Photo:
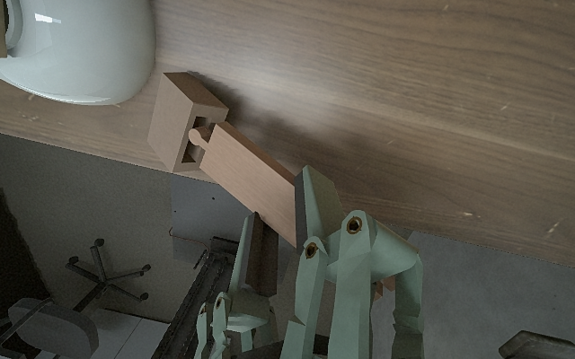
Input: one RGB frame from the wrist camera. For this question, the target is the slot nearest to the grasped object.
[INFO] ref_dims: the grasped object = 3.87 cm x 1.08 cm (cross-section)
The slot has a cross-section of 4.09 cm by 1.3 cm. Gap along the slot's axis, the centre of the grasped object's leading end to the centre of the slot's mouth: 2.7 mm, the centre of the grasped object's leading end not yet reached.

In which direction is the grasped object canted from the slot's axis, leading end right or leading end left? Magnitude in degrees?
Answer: 7 deg left

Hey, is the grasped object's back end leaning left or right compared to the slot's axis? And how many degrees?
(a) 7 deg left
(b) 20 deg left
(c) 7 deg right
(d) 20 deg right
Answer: c

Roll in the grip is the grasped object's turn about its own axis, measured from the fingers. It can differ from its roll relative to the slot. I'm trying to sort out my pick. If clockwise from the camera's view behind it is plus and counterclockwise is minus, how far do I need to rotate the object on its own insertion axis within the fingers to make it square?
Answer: 2°

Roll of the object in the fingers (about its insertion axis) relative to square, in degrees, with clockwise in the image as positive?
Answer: -2°

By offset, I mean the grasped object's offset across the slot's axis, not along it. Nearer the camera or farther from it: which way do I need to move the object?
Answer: Farther from it.

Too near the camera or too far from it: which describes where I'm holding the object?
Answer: Too near the camera.

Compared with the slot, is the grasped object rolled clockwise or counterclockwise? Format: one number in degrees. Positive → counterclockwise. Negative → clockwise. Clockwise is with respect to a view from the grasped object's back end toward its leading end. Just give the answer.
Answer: 5

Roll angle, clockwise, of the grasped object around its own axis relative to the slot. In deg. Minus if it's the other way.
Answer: -5

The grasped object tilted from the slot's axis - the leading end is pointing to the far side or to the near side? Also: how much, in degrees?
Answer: 16 deg to the near side

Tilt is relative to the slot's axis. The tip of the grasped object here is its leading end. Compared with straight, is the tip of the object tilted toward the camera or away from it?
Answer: The tip is tilted 16° toward the camera.

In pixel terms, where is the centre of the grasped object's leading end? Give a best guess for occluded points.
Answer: x=194, y=130

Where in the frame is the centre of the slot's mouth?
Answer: x=196, y=141

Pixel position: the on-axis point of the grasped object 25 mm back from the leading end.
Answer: x=220, y=152

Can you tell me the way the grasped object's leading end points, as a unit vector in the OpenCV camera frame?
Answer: [-0.78, -0.62, 0.10]

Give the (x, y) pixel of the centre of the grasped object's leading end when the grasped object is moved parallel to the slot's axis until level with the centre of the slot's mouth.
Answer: x=192, y=128
